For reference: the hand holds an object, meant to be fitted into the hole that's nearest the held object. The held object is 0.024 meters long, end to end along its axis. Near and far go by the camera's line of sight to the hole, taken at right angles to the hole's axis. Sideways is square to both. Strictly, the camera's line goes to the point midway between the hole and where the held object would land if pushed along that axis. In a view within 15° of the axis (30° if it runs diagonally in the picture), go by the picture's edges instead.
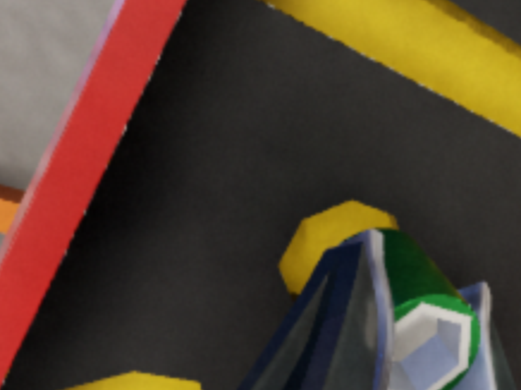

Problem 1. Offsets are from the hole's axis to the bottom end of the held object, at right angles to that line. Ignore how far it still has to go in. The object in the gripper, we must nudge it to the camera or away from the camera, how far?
To the camera, 1.5 mm.
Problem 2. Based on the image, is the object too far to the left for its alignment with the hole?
No
